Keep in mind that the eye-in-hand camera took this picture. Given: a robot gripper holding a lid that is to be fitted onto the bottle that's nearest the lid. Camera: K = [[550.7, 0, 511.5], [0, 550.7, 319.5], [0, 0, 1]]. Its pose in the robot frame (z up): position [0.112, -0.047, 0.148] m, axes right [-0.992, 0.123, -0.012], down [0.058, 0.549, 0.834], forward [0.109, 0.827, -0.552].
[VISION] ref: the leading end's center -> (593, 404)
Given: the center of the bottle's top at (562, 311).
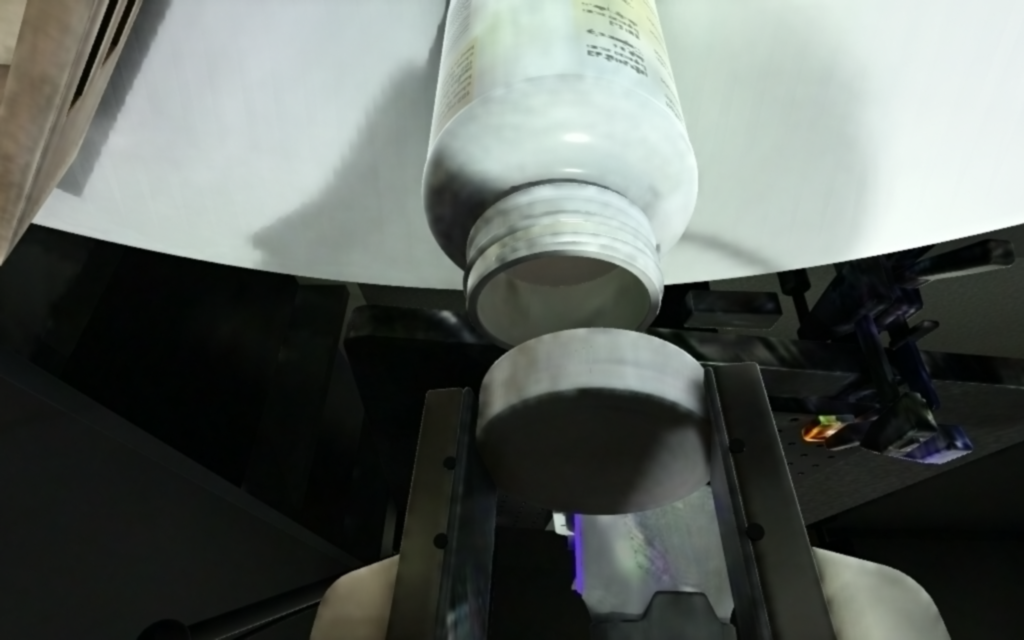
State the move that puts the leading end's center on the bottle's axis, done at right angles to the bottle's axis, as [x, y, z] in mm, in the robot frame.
[4.5, -6.4, 0.0]

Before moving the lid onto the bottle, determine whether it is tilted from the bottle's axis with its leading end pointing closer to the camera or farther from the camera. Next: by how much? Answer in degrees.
Farther, 11°

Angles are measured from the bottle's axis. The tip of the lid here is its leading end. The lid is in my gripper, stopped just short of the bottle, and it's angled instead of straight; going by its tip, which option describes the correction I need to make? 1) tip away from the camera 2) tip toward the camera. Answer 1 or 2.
2

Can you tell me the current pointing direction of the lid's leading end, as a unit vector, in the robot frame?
[-0.04, 0.19, -0.98]

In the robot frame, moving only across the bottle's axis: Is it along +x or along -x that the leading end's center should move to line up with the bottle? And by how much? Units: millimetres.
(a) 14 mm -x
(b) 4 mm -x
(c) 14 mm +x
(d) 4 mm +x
d

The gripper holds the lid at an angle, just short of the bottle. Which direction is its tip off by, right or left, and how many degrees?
Right, 2 degrees

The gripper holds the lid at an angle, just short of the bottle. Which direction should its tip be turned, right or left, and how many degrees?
Left, 2 degrees

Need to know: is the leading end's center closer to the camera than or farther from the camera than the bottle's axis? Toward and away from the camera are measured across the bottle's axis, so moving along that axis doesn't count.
Farther

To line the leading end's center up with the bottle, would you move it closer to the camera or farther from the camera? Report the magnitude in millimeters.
Closer, 6 mm

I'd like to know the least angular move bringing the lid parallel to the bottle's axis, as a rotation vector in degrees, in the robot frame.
[-11, -2, 0]

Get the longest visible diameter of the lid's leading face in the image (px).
232 px

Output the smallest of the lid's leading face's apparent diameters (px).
137 px

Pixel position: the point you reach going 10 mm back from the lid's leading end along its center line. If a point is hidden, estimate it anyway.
(594, 455)

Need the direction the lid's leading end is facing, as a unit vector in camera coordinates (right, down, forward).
[0.07, -0.72, 0.69]

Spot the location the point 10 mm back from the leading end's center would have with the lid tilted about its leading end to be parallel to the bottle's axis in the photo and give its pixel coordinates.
(597, 460)

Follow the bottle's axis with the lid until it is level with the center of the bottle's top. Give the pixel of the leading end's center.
(587, 329)
